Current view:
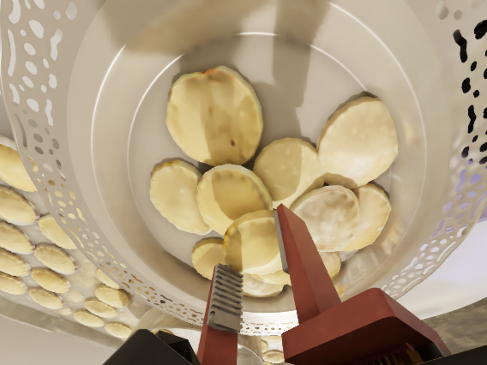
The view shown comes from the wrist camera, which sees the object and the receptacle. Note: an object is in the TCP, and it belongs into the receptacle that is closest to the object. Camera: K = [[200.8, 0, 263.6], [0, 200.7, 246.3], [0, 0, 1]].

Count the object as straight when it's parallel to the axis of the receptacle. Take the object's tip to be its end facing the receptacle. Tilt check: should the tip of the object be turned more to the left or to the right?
right
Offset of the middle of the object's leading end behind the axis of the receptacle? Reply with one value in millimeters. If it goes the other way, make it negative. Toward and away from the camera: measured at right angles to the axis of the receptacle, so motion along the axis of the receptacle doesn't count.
+10.0
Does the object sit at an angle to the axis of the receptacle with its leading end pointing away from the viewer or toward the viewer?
Toward
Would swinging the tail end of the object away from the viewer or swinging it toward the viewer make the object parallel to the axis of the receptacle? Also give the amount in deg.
Toward, 5°
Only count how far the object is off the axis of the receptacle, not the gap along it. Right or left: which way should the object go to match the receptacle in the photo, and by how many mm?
Left, 11.7 mm
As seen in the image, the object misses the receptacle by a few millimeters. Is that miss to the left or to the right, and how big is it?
To the right, 11.7 mm
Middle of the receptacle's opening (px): x=248, y=214
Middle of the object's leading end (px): x=260, y=246
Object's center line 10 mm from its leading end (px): x=261, y=258
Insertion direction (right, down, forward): [0.04, -0.60, 0.80]
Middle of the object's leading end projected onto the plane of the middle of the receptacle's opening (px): x=262, y=228
